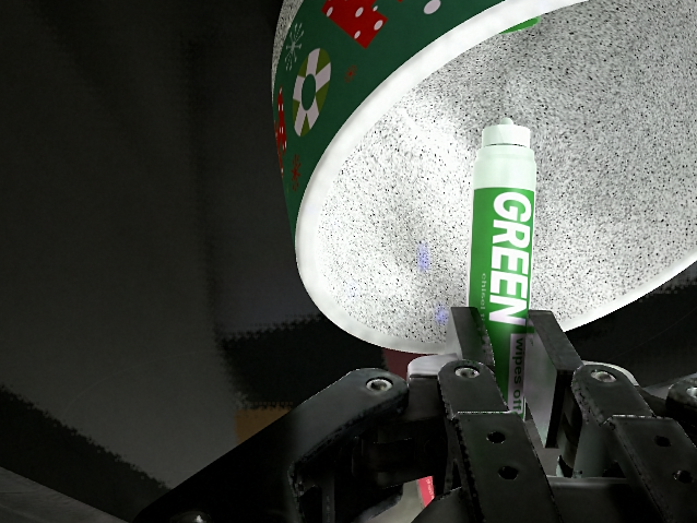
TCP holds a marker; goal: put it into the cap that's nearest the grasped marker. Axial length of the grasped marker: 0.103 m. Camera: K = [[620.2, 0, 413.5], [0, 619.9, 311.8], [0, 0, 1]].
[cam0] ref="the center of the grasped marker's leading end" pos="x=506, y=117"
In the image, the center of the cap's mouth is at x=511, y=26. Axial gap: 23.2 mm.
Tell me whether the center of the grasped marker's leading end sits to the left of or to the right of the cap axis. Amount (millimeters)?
4 mm left
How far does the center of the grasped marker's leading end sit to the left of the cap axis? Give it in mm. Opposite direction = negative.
4
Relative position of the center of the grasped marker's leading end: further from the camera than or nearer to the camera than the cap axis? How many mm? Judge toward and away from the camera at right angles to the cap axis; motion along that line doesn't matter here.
1 mm further
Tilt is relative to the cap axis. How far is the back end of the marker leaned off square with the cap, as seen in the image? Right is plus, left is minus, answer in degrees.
-10°
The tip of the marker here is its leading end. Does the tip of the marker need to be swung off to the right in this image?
No.
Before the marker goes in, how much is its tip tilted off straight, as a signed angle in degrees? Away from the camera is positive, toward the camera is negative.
+13°
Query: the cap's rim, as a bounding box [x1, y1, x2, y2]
[485, 18, 538, 33]
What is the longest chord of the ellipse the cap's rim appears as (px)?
55
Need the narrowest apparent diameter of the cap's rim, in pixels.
11
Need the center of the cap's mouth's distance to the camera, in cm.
18.7 cm
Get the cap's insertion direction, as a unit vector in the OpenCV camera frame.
[-0.16, -0.96, -0.21]
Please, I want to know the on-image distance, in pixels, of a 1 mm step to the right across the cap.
3.8
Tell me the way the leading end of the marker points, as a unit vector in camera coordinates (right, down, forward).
[0.04, -1.00, -0.03]
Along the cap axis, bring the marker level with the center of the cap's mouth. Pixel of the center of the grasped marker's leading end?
x=495, y=30
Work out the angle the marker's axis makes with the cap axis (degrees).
16
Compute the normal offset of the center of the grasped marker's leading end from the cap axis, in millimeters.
5
